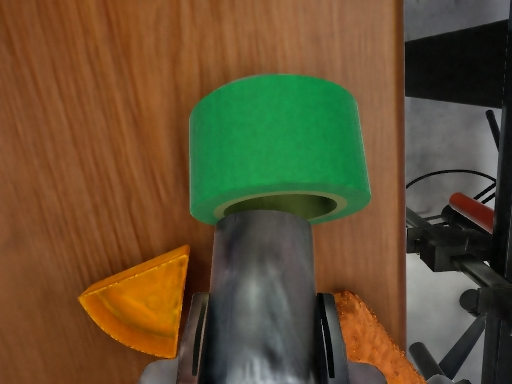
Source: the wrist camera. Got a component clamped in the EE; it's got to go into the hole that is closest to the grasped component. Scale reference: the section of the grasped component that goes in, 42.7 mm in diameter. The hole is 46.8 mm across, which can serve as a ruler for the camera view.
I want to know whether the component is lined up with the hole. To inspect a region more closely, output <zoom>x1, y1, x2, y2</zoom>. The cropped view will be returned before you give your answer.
<zoom>130, 114, 400, 384</zoom>
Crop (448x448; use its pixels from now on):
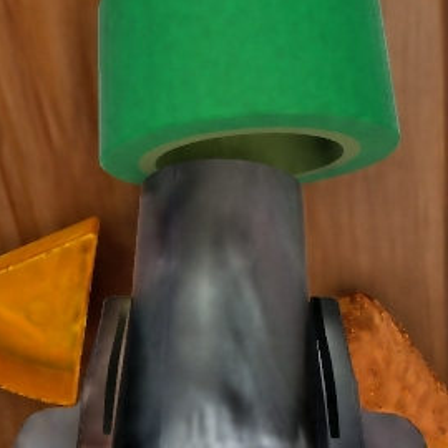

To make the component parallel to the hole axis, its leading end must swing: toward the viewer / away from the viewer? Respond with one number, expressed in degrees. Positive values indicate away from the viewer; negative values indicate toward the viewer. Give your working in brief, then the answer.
If it were straight, the component would be seen about 79° from end-on
It's seen about 68° from end-on
Its back end leans 79 - 68 = 11° toward the viewer, so its leading end points away from the viewer
Answer: -11

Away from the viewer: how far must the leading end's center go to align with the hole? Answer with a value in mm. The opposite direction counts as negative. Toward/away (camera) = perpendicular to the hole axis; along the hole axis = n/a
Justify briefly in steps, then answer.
Leading end at [221, 193], hole at [248, 160]
Gap along the axis ≈ 5.6 mm
Pushed straight in, it lands at [220, 172]
Its miss has a component of 10.1 px away from the viewer
Scale that way ≈ 0.92 px/mm
Offset = 10.1 / 0.92 = 11.0 mm
Answer: -11.0

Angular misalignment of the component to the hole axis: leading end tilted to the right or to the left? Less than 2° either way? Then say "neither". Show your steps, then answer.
Leading end at [221, 193]
50 mm back along its center line: [218, 397]
If it were straight, that would be at [235, 397]
The difference has a component of 15.3 px to the left
At about 4.27 px/mm, that's 15.3 / 4.27 = 3.6 mm
Its back end leans asin(3.6 / 50) = 4° that way, so its leading end points to the right
Answer: right

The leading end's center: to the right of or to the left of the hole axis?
left

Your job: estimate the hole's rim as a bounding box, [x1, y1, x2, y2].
[155, 132, 343, 181]

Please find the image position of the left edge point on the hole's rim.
[155, 167]

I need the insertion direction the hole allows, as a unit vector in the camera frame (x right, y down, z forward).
[-0.06, -0.95, 0.30]

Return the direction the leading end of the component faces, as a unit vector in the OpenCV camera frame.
[0.03, -0.88, 0.47]
